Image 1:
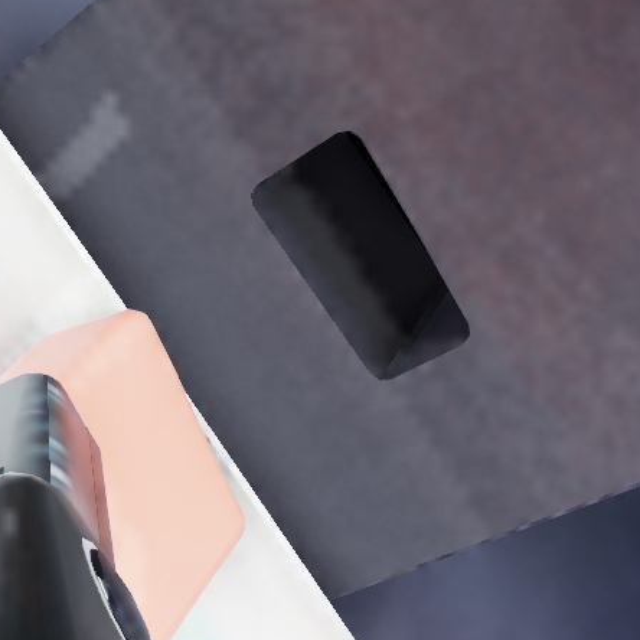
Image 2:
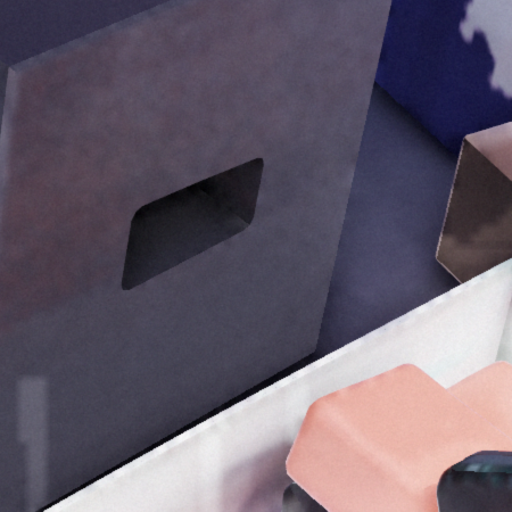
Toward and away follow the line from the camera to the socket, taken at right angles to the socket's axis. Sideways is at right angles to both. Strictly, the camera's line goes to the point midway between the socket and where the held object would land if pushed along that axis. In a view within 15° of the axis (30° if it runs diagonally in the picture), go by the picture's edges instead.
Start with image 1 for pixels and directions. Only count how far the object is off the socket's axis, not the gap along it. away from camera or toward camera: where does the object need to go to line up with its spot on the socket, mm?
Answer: toward camera, 7.4 mm
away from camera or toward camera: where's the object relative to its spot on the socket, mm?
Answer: away from camera, 7.4 mm
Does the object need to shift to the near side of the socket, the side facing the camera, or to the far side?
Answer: near
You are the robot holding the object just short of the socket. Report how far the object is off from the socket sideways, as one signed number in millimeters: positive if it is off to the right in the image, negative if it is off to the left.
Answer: -4.9 mm
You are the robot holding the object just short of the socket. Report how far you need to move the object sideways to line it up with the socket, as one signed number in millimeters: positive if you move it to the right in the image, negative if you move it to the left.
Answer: +4.9 mm
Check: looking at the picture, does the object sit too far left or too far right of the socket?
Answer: Too far left
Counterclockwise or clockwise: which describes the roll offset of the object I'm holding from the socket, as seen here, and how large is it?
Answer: Clockwise, 10.9°.
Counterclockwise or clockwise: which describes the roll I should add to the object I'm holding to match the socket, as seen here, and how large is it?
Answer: Counterclockwise, 10.9°.
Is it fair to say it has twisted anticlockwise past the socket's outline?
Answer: No
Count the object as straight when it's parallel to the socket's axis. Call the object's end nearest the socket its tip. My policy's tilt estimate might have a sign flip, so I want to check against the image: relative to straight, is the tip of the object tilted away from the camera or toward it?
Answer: The tip is tilted toward the camera.
